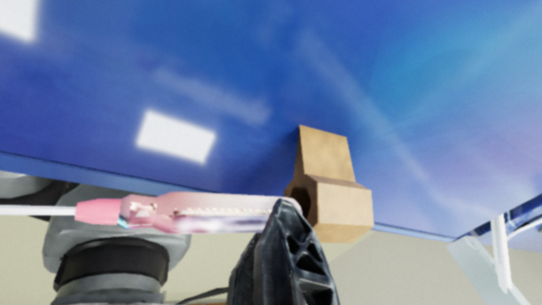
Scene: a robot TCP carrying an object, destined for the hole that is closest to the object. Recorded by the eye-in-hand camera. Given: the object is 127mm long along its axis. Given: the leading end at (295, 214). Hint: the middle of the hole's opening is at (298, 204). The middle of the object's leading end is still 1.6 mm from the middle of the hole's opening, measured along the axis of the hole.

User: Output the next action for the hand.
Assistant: Tilt the object's tail end 2° up in the image and 8° farther from the camera, pivoting on its leading end. Move the object 5 mm up in the image. Then guide it straight in.
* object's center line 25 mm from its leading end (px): (253, 213)
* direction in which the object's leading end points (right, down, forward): [0.82, 0.15, 0.56]
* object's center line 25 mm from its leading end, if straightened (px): (250, 211)
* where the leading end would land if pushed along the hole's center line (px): (297, 214)
